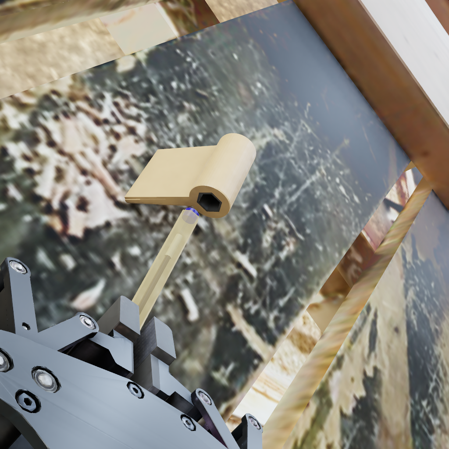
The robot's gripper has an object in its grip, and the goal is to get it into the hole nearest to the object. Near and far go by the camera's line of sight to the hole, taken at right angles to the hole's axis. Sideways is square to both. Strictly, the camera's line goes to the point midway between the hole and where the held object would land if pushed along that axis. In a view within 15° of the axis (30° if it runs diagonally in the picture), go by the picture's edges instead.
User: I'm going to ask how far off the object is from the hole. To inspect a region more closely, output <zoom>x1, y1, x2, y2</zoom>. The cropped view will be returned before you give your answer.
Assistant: <zoom>130, 150, 250, 270</zoom>
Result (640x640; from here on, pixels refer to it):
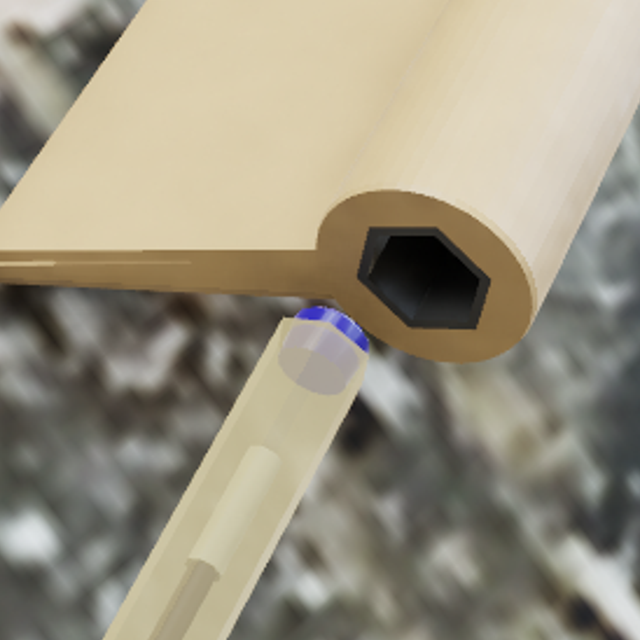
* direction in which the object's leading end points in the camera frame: [0.37, -0.76, 0.53]
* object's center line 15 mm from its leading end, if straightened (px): (253, 475)
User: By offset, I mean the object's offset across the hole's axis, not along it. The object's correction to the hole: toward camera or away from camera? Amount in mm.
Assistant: Toward camera, 2 mm.
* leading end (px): (334, 329)
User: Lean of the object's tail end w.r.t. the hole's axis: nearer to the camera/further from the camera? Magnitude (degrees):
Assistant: 8° further
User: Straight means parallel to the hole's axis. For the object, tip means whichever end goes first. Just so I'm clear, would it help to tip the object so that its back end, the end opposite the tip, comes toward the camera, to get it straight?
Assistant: Yes
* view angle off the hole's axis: 48°
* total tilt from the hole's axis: 8°
